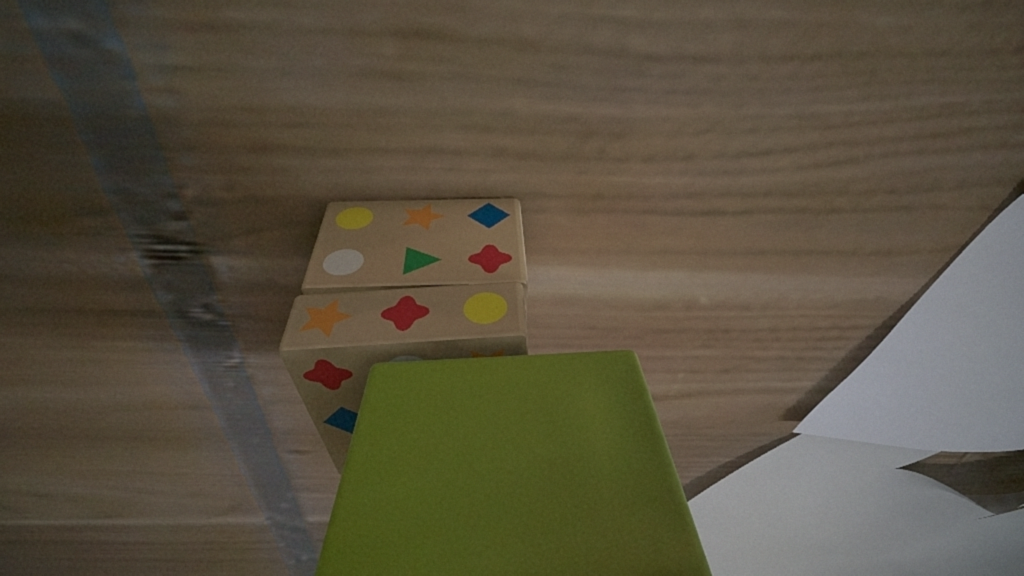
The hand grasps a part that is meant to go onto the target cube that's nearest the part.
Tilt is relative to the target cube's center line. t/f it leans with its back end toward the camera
true
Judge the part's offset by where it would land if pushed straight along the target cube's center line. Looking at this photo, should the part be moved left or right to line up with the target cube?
It should be moved left.
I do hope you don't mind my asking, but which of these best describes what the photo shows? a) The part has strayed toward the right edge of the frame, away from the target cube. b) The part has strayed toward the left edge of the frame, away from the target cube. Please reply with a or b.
a
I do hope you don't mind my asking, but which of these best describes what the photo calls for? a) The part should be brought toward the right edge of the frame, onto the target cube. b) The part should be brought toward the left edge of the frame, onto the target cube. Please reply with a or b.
b
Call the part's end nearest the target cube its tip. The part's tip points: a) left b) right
b
